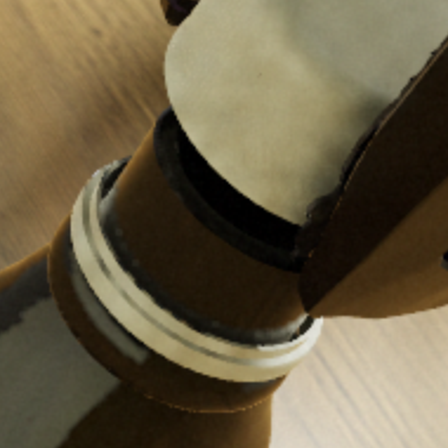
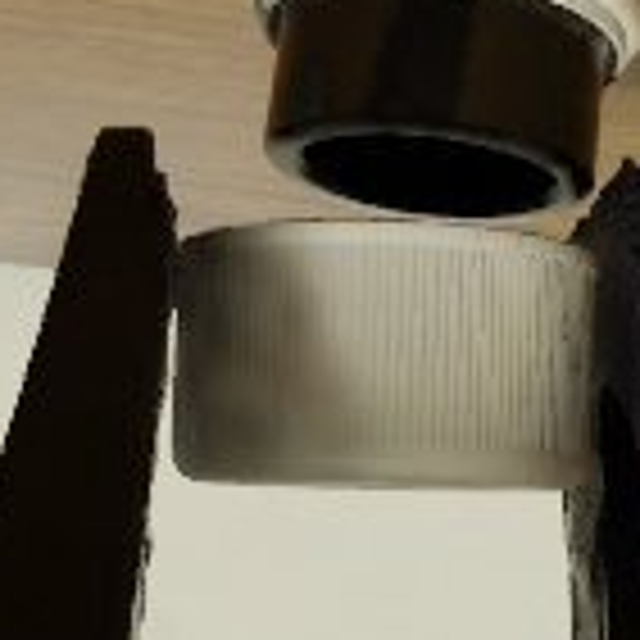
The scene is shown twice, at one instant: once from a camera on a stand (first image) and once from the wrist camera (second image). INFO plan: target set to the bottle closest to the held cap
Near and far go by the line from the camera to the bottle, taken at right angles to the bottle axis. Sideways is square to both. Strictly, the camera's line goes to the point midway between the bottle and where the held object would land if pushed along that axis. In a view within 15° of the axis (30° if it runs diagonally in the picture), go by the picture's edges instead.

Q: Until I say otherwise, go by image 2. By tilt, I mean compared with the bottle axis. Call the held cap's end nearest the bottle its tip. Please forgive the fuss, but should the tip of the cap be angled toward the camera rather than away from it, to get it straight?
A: No
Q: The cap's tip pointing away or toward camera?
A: toward
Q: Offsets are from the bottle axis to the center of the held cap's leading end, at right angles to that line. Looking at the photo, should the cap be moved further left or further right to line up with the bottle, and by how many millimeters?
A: Further right, 2.2 mm
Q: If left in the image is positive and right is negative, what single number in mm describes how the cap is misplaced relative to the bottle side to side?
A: +2.2 mm
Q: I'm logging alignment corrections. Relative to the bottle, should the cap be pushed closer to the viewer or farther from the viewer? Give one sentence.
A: It should be pushed farther from the viewer.
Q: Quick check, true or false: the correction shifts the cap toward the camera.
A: False
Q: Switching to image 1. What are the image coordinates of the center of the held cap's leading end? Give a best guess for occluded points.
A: [296, 118]
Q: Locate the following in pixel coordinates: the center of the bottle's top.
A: [262, 178]
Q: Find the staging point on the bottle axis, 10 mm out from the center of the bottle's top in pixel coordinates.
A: [314, 108]
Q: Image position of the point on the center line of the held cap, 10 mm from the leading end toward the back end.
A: [348, 51]
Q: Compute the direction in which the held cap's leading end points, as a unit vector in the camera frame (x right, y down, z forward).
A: [-0.43, 0.65, 0.63]
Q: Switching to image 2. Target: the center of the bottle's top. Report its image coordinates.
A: [427, 179]
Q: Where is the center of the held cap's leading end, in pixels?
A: [387, 254]
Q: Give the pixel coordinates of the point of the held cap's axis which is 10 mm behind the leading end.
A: [382, 396]
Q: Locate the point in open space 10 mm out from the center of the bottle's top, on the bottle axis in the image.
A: [412, 312]
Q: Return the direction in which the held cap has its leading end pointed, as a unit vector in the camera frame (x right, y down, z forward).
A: [0.02, -0.98, 0.19]
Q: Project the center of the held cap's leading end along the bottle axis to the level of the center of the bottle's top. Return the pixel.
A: [397, 168]
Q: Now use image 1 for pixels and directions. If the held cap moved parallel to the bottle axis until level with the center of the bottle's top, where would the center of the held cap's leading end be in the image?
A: [263, 162]
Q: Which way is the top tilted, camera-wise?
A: Toward the camera.
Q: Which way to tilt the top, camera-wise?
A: Away from the camera.
